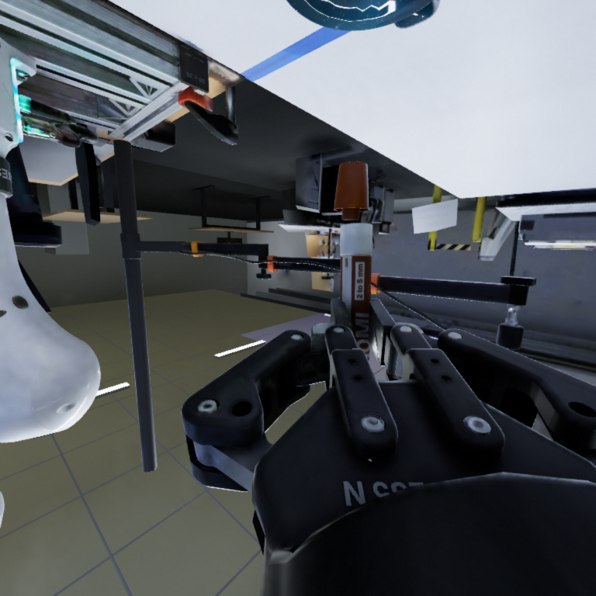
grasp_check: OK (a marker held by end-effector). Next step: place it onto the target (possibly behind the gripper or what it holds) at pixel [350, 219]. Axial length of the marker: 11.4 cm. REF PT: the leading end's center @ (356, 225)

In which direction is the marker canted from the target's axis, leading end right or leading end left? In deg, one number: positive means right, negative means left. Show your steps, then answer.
Leading end at (356, 225)
50 mm back along its center line: (354, 313)
If it were straight, that would be at (351, 312)
The difference has a component of 3.0 px right
At about 1.74 px/mm, that's 3.0 / 1.74 = 1.7 mm
Its back end leans asin(1.7 / 50) = 2° that way, so its leading end points left
So: -2
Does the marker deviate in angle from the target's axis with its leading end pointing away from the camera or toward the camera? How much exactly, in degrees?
5° away
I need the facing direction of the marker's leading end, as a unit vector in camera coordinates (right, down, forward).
[0.00, -1.00, -0.09]
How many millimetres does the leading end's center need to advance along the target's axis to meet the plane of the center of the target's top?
2.7 mm
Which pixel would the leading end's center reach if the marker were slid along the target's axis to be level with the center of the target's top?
(356, 220)
